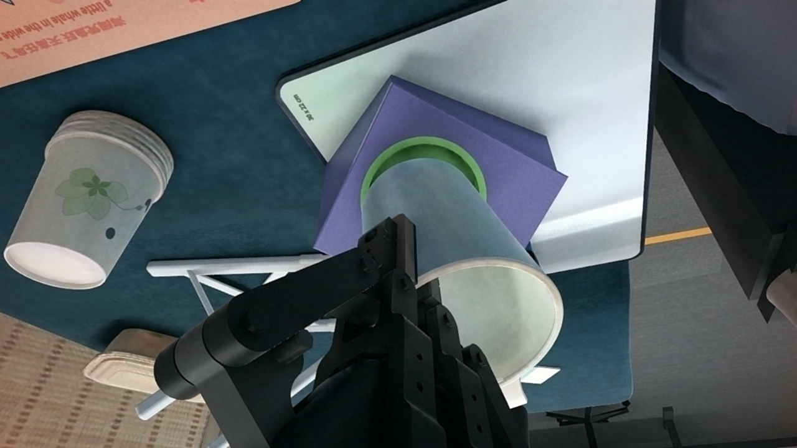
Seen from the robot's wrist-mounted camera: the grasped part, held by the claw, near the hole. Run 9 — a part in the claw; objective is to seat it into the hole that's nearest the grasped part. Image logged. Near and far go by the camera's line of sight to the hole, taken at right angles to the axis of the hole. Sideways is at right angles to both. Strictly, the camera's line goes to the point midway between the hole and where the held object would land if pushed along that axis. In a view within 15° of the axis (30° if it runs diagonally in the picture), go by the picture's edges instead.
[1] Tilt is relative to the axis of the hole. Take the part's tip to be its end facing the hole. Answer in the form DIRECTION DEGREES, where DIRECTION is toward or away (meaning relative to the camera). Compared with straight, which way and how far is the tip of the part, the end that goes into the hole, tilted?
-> toward 17
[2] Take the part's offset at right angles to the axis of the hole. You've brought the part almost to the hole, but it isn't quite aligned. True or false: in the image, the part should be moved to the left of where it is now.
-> False
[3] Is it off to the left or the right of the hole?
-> left
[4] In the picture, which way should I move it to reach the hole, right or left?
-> right
